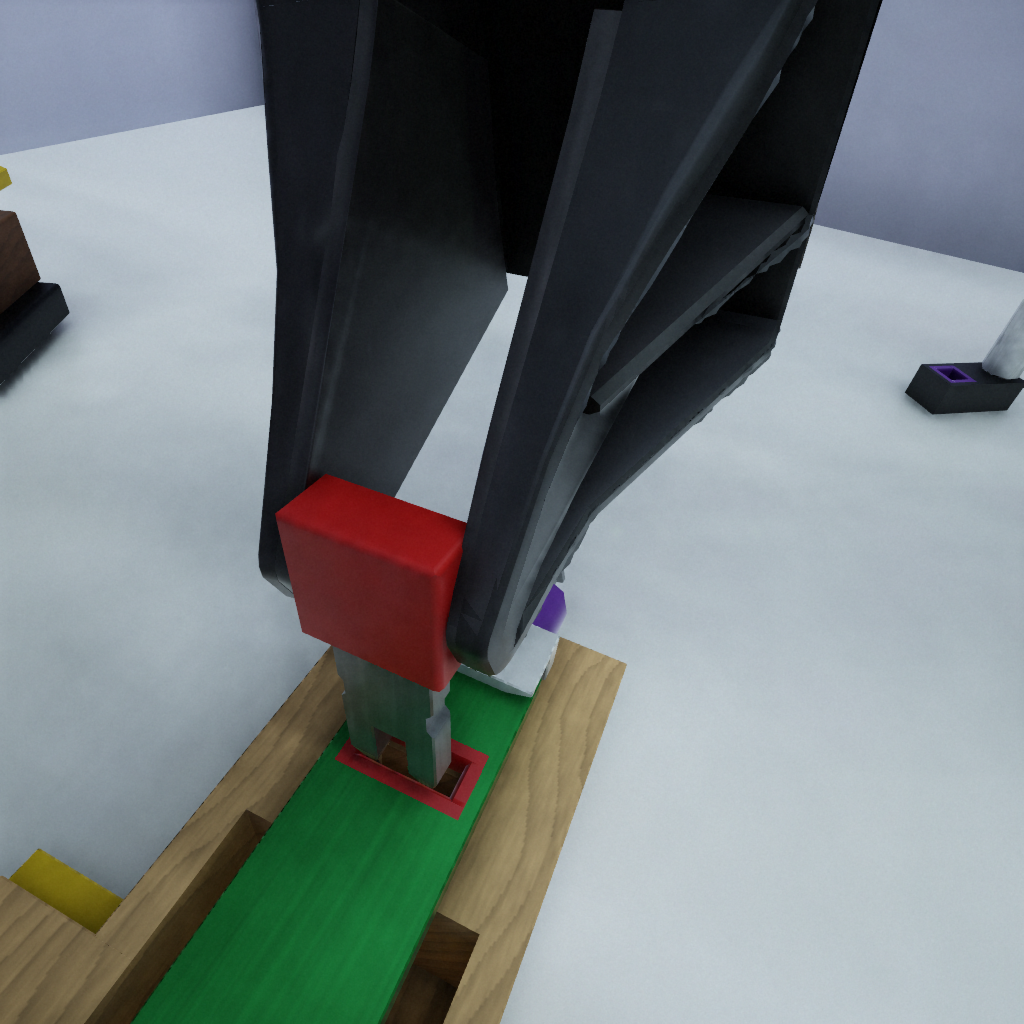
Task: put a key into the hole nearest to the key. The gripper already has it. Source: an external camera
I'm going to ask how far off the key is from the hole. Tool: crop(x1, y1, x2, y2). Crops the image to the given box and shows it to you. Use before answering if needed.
crop(160, 440, 640, 920)
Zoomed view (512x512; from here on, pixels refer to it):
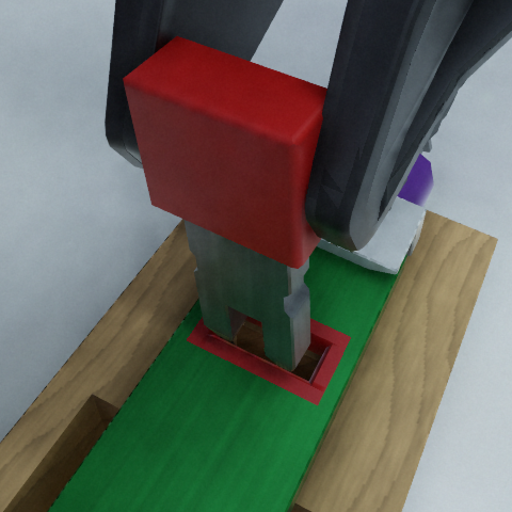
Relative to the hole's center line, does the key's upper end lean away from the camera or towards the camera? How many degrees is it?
Away, 4°
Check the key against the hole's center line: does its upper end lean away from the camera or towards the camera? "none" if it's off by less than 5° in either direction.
none
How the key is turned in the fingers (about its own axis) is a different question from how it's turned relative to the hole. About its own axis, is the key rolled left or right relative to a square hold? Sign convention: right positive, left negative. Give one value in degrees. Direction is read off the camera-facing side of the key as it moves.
-2
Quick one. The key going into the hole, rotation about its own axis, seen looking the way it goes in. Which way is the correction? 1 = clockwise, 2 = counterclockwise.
2
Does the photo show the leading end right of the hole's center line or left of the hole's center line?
Left
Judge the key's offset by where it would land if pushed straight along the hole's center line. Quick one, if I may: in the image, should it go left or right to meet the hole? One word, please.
right
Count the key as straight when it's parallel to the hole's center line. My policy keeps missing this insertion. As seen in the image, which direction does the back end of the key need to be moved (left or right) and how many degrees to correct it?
Right, 3 degrees
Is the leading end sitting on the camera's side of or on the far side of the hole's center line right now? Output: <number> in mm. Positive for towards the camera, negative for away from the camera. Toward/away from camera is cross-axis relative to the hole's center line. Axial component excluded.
+2.6
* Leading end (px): [258, 347]
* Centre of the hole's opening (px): [270, 338]
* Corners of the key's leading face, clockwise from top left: [225, 318], [304, 357], [293, 377], [212, 336]
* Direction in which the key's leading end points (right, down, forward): [-0.05, 0.78, 0.62]
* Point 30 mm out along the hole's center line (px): [271, 224]
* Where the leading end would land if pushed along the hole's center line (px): [258, 355]
